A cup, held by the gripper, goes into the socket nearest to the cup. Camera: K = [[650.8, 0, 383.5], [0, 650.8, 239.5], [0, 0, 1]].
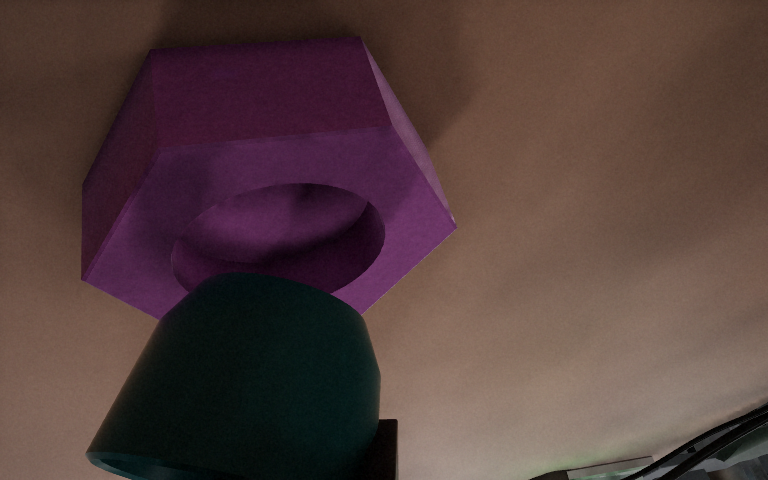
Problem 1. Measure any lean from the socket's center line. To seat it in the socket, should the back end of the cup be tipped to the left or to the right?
right
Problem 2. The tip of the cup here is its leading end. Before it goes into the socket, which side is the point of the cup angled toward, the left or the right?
It's angled toward the right.
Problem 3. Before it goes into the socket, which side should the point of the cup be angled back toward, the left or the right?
It should be angled back toward the left.
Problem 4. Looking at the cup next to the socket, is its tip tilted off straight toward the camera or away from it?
Its tip is tilted off toward the camera.
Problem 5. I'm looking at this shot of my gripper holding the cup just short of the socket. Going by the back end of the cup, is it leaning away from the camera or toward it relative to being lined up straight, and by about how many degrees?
Away from the camera, 7°
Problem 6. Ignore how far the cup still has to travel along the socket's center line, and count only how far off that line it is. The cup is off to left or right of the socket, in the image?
Left
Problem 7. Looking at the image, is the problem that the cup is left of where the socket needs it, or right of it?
It's left of it.
